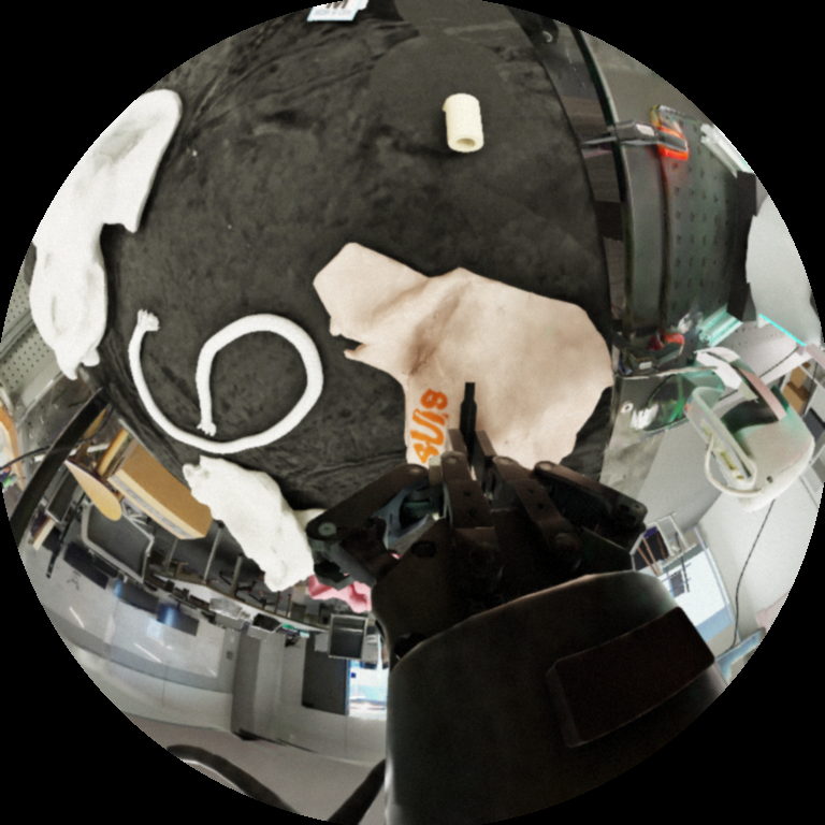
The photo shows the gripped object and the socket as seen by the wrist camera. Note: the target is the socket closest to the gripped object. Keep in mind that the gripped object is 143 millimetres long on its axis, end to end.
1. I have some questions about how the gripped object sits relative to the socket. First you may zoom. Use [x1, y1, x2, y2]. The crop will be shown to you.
[240, 120, 680, 560]
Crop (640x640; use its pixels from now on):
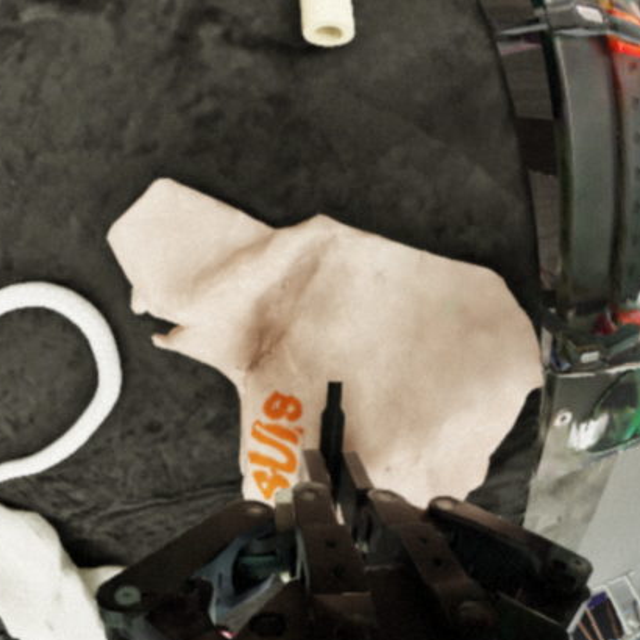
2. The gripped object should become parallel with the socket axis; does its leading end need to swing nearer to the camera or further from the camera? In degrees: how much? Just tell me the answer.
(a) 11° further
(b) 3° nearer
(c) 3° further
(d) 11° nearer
b
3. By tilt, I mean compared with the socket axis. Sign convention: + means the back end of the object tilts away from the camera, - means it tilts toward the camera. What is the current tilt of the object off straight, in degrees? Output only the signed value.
-3
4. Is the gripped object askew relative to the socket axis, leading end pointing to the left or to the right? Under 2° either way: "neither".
neither
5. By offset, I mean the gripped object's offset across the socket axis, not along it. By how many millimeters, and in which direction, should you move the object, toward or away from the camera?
6.3 mm toward the camera
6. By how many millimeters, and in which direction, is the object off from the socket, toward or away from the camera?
6.3 mm away from the camera
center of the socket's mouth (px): (328, 33)
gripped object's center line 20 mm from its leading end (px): (332, 430)
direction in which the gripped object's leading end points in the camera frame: [0.01, -0.96, -0.27]
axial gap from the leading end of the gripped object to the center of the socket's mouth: 140.8 mm
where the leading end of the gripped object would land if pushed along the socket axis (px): (329, 41)
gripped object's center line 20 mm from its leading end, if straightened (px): (332, 430)
